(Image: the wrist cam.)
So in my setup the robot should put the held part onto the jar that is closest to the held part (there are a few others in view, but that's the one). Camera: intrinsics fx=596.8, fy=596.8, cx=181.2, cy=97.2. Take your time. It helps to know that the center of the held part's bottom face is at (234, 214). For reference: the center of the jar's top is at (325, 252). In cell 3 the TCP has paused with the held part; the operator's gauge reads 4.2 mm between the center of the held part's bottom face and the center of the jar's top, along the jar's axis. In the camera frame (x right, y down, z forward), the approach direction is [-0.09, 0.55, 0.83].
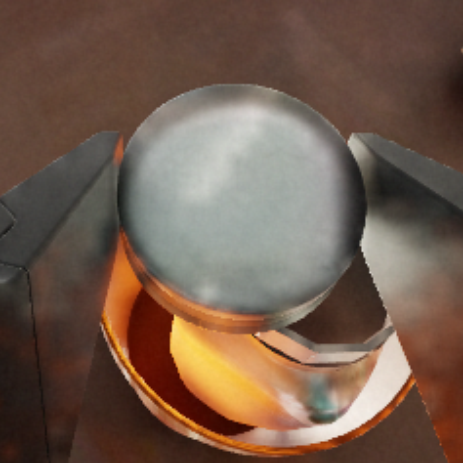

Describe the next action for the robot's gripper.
Tilt the held part's rear end 4° right, pivoting on its bottom. Shift the held part 17.5 mm right and 5.2 mm down in the image. Then slide it straight on.
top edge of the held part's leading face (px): (229, 116)
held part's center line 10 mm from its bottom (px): (240, 191)
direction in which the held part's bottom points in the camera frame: [-0.02, 0.55, 0.84]
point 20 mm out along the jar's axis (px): (361, 209)
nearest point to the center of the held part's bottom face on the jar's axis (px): (331, 244)
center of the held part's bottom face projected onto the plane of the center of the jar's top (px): (230, 223)
